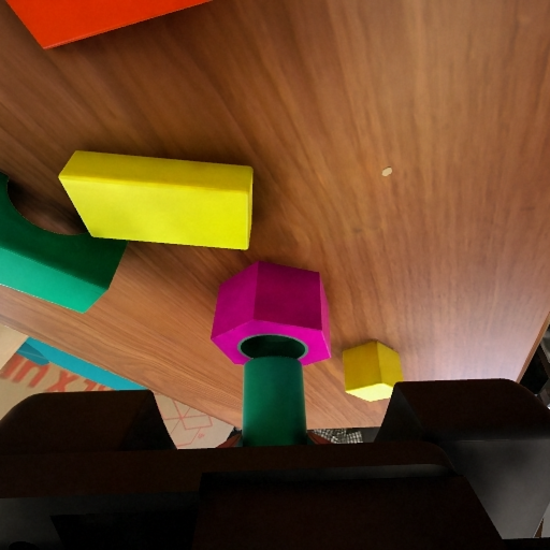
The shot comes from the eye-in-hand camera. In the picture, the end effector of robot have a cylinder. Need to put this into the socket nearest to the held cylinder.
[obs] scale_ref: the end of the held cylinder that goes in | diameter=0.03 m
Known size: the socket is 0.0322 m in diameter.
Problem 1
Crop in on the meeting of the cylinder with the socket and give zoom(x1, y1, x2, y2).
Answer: zoom(160, 300, 340, 480)
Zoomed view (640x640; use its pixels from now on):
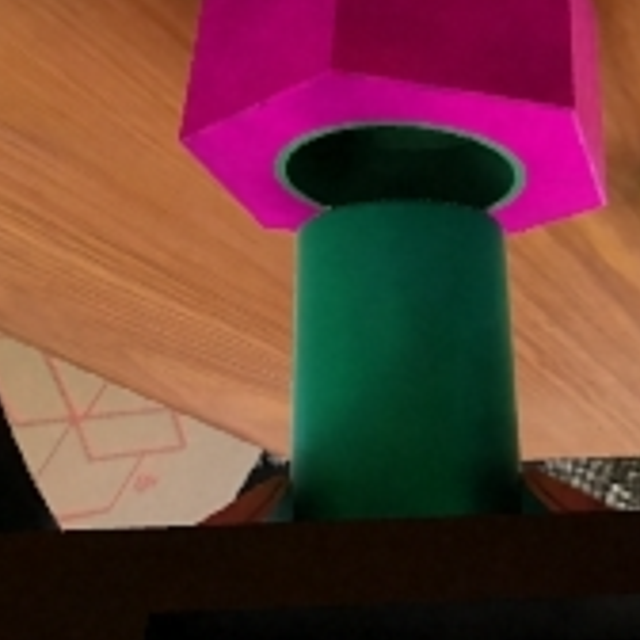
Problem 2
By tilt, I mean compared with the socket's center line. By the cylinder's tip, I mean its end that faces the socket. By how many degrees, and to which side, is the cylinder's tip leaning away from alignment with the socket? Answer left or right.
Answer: 4 degrees, left
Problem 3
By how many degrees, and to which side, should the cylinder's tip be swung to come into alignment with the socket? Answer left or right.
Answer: 4 degrees, right
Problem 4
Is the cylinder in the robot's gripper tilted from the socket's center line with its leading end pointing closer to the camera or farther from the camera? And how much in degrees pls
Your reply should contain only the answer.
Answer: 4° closer
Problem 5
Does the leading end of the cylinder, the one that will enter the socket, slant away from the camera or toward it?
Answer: toward
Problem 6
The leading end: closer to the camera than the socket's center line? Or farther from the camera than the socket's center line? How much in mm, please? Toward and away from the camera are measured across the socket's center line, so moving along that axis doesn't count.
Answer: 9.1 mm farther
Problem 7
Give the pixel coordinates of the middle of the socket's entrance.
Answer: (400, 176)
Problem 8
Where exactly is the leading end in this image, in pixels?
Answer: (400, 229)
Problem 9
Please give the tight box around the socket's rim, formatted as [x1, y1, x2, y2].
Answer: [286, 126, 515, 219]
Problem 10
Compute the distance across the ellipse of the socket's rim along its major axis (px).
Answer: 229
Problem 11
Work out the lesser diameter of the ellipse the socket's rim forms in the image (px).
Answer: 93
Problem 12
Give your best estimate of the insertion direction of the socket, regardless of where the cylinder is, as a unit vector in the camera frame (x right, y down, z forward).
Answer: [0.04, -0.81, 0.59]
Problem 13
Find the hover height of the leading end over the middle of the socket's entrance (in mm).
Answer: 4.2
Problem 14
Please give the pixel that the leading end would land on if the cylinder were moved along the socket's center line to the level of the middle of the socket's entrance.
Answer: (402, 201)
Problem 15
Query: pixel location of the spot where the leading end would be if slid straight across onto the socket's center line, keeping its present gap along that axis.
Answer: (398, 205)
